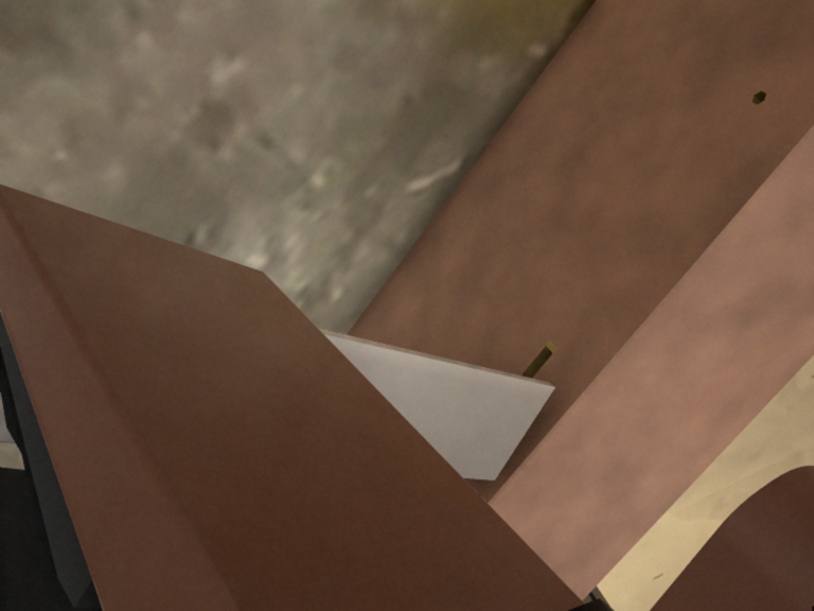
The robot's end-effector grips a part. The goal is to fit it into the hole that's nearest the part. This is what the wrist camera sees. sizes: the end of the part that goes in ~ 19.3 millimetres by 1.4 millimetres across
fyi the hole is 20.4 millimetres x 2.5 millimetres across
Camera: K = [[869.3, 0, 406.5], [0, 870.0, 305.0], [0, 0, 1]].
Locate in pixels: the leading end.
[522, 432]
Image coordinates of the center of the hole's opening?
[513, 392]
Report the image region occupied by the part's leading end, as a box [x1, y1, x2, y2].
[490, 383, 557, 480]
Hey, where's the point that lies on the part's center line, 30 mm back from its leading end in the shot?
[399, 409]
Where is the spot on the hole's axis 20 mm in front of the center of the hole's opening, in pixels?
[431, 354]
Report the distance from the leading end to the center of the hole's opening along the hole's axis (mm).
7 mm
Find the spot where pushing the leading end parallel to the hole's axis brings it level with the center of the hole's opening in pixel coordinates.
[551, 444]
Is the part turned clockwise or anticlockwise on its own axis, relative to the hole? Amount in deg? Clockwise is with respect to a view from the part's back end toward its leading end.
anticlockwise, 6°
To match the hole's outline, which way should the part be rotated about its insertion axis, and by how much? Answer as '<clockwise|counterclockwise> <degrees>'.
clockwise 6
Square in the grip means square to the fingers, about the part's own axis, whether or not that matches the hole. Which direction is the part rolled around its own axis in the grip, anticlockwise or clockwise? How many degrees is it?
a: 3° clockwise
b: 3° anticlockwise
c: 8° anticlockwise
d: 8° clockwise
b
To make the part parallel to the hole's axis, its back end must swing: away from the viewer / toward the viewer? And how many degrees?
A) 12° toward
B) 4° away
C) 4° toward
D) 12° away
D
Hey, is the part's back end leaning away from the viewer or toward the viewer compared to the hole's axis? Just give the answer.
toward
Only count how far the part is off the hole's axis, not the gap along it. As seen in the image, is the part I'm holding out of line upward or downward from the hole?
downward
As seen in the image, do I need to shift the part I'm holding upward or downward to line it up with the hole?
upward
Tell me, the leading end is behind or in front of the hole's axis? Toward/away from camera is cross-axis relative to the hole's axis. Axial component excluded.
in front
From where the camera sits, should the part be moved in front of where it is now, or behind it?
behind
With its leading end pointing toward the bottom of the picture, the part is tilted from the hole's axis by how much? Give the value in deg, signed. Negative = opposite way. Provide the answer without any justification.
-7
